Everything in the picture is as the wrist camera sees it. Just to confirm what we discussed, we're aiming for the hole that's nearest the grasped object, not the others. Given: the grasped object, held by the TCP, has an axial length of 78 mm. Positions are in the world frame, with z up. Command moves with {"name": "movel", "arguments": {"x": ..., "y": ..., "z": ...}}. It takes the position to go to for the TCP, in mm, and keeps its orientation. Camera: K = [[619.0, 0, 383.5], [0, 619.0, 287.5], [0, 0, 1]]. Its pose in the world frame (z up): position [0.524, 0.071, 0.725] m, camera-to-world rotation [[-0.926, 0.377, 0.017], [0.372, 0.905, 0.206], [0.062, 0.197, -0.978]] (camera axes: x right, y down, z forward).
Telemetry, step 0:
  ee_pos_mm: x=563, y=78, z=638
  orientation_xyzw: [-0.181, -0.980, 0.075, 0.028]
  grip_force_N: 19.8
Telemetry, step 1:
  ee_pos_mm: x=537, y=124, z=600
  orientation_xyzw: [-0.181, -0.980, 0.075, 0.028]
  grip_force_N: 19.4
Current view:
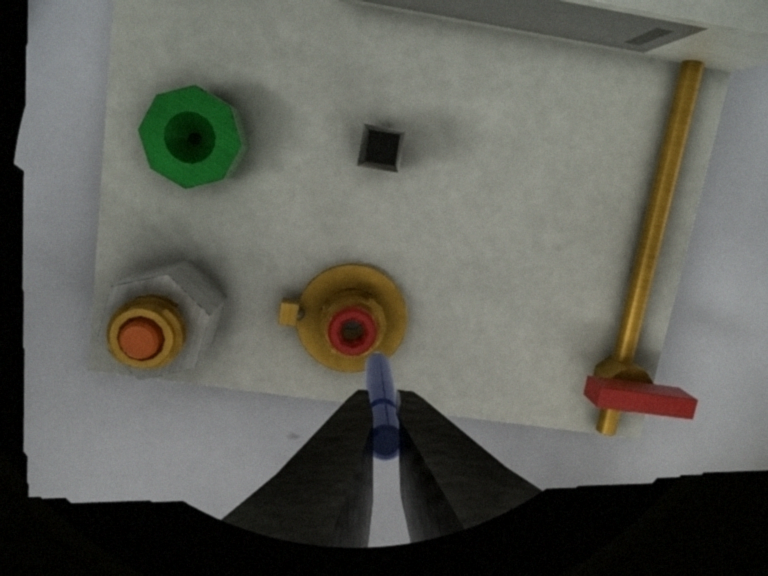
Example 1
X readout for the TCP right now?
537 mm

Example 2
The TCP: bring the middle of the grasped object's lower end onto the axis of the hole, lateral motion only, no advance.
{"name": "movel", "arguments": {"x": 544, "y": 120, "z": 600}}
